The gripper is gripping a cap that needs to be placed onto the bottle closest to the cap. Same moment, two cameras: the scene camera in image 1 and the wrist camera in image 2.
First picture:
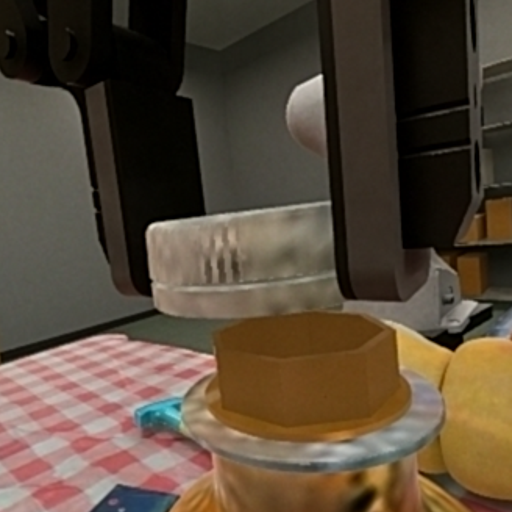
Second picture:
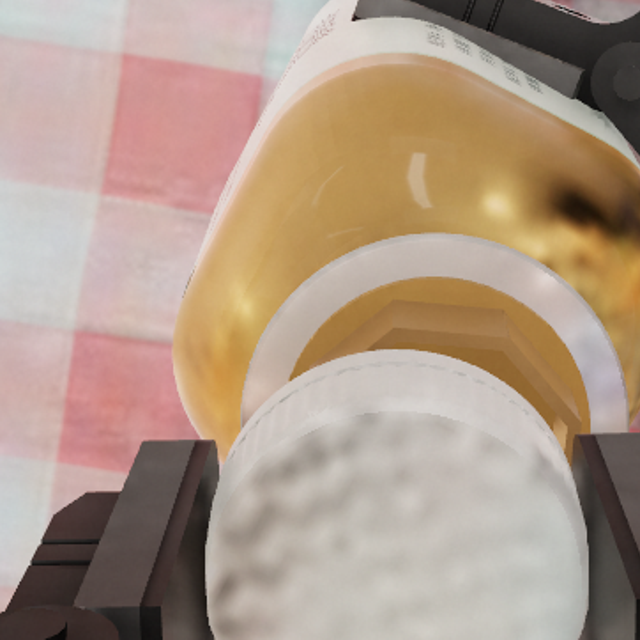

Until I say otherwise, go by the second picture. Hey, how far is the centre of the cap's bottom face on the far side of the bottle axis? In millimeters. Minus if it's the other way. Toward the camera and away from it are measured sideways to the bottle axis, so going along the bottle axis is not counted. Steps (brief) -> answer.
The second picture: leading end at (396, 522), bottle at (437, 465)
The first picture: leading end at (260, 291), bottle at (295, 330)
Let g be the gap along the axis, d the offset away from the second picture's camera, and s the offset to the right in the second picture
s ≈ -4.3 mm
In the second picture it looks 5.3 mm out along the axis: 0.38 g + 0.92 d + 0.03 s = 5.3
In the first picture it looks 6.7 mm out along the axis: 0.96 g - 0.24 d - 0.11 s = 6.7
Solving: g = 7.2 mm, d = 2.9 mm
So: 2.9

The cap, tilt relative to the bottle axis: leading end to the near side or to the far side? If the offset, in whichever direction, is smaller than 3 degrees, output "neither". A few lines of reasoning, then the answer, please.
Leading end at (396, 522)
10 mm back along its center line: (397, 569)
If it were straight, that would be at (396, 569)
The difference has a component of 0.3 px to the far side
At about 10.19 px/mm, that's 0.3 / 10.19 = 0.0 mm
Its rear end leans asin(0.0 / 10) = 0° that way
So: neither

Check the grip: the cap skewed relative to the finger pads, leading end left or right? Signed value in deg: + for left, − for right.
0
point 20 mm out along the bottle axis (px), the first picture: (283, 210)
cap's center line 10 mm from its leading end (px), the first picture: (254, 232)
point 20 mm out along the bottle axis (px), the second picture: (443, 552)
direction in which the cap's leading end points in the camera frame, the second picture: [0.00, -0.19, 0.98]
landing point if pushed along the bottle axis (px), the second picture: (396, 493)
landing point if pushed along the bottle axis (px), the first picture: (265, 333)
